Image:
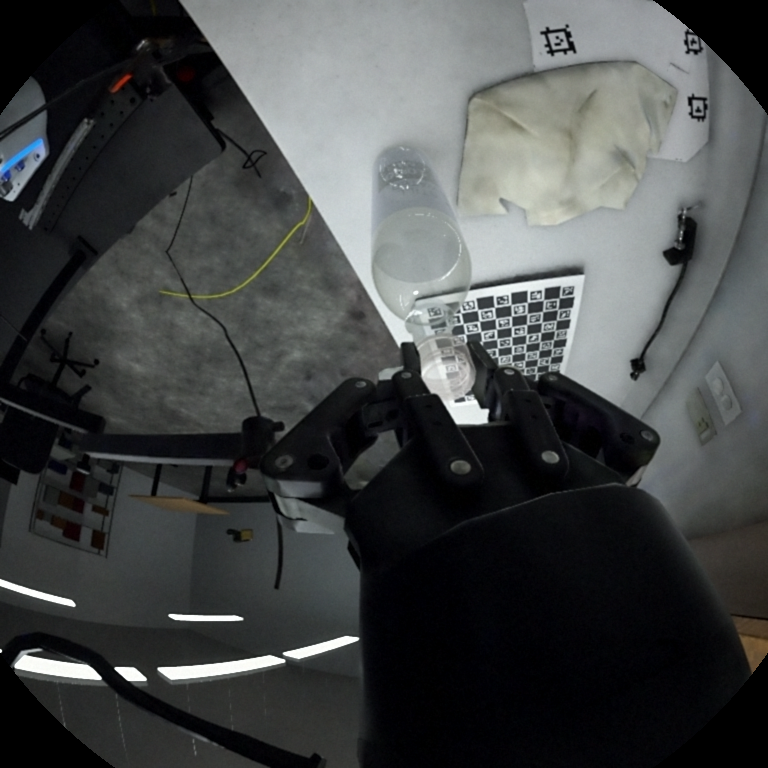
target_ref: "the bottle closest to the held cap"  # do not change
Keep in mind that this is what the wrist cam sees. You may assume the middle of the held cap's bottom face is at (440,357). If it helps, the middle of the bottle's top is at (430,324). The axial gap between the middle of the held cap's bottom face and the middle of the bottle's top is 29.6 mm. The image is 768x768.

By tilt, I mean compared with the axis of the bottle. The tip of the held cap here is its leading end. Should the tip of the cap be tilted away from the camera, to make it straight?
No
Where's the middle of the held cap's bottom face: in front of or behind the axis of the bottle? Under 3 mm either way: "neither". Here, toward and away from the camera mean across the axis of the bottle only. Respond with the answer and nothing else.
In front
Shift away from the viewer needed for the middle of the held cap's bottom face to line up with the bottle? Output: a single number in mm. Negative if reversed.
6
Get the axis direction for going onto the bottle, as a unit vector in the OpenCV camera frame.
[-0.02, -0.84, 0.54]
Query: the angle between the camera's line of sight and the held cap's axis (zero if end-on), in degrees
39°
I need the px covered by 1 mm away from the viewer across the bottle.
1.1
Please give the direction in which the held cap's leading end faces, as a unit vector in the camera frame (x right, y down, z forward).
[-0.02, -0.67, 0.74]
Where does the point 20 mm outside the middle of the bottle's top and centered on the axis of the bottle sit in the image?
(434,350)
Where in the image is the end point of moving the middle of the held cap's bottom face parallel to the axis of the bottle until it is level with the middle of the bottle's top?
(433,317)
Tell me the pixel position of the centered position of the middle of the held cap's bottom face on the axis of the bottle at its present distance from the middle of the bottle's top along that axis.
(436,364)
